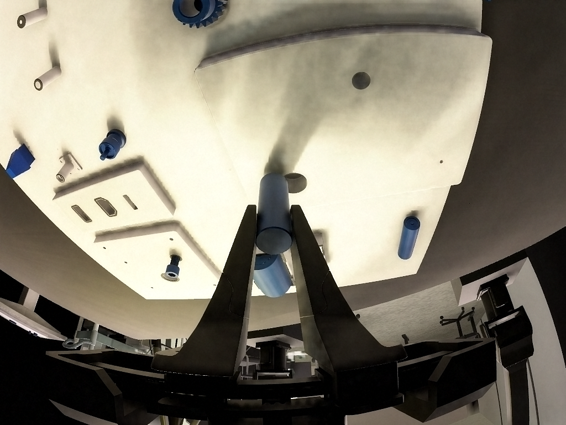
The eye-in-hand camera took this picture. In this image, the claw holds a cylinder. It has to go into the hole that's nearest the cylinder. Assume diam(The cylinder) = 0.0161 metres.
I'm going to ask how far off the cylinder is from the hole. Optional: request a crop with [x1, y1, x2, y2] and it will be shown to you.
[200, 130, 340, 270]
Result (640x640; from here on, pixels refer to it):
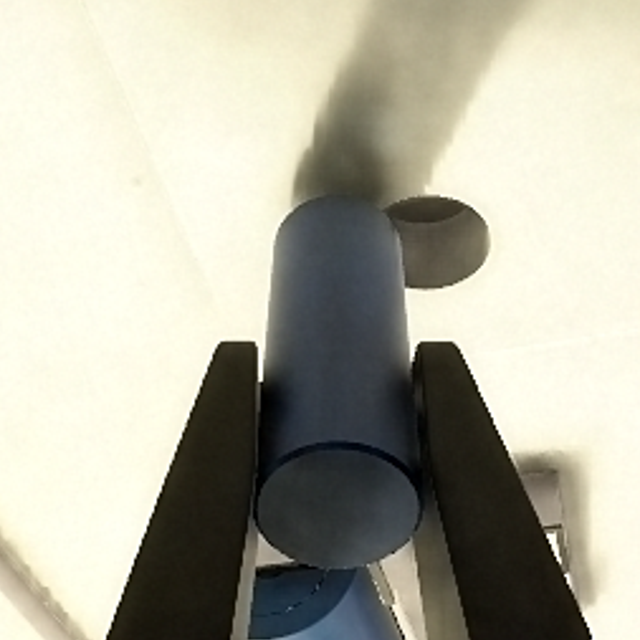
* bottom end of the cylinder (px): [337, 249]
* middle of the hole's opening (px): [427, 244]
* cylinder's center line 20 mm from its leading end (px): [337, 337]
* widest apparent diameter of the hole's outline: 127 px
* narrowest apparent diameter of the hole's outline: 93 px
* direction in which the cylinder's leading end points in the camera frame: [-0.03, -0.58, 0.81]
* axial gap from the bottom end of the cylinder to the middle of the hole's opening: 5.3 mm
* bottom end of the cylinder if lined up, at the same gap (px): [429, 272]
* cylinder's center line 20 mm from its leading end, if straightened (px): [334, 367]
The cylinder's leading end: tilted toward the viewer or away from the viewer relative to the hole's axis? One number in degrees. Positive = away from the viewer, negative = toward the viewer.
13
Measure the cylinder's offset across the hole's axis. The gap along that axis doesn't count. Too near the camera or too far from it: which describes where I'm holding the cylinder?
Too near the camera.
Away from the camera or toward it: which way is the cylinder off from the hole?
toward
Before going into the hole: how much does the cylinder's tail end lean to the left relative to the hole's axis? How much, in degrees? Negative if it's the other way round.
-1
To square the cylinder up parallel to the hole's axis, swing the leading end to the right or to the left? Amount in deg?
right, 1 degree
